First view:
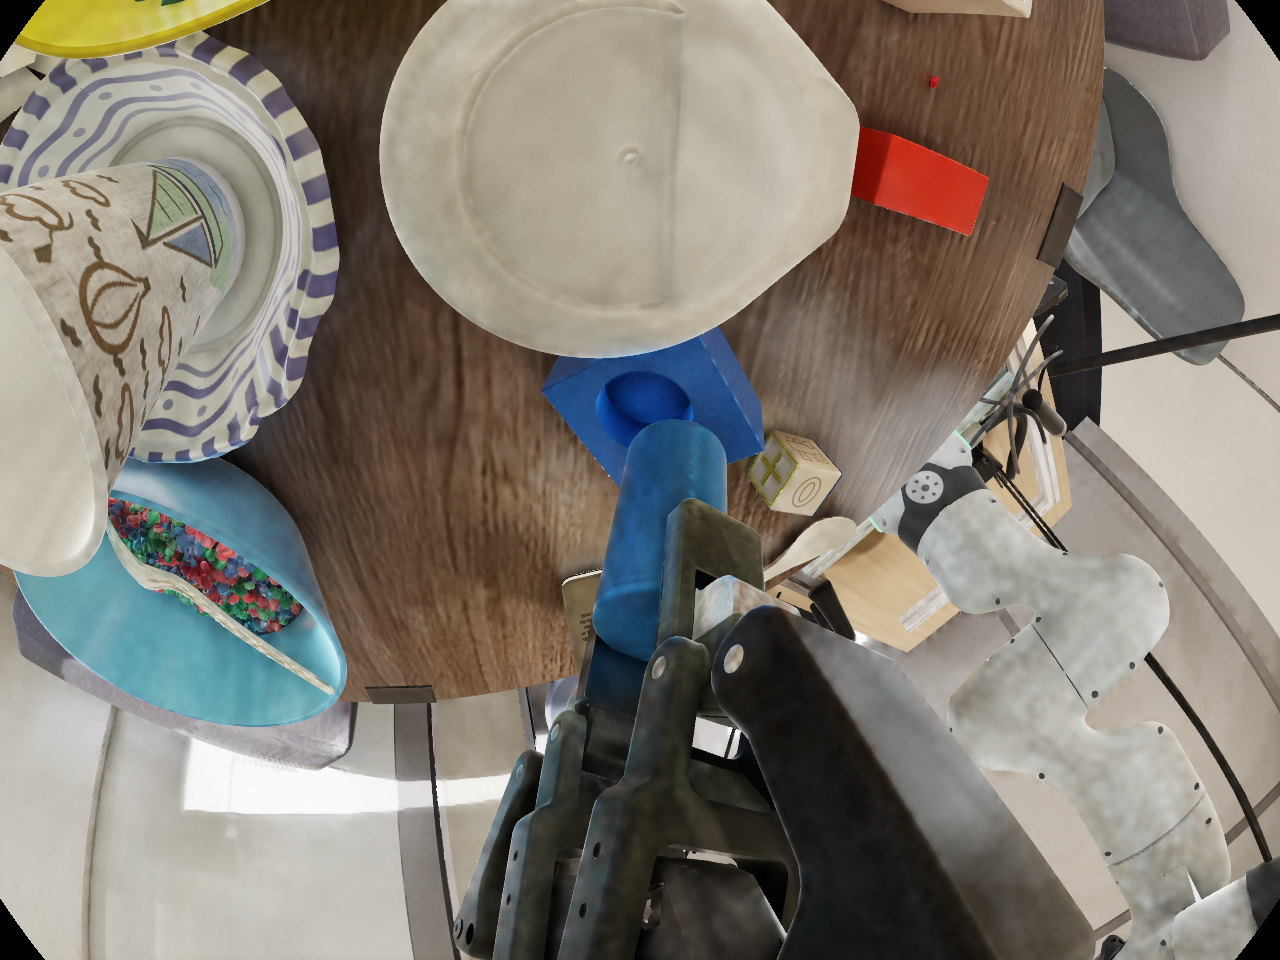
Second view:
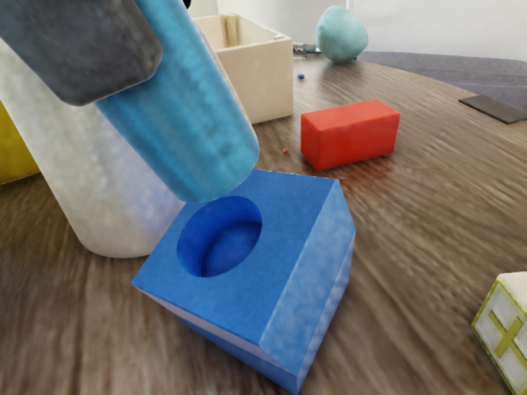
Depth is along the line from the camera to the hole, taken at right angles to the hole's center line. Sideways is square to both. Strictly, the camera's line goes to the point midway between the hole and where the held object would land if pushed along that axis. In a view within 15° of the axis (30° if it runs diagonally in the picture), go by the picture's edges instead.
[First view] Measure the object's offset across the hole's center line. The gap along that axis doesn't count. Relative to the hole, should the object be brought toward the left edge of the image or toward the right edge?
It should be brought toward the left edge.
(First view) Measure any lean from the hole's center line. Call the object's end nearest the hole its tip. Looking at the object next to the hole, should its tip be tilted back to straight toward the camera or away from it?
Its tip should be tilted back toward the camera.
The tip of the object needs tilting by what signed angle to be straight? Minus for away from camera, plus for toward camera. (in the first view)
+2.1°
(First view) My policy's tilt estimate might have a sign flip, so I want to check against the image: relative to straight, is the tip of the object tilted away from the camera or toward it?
The tip is tilted away from the camera.
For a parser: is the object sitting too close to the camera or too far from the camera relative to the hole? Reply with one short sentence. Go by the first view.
It is too close to the camera.
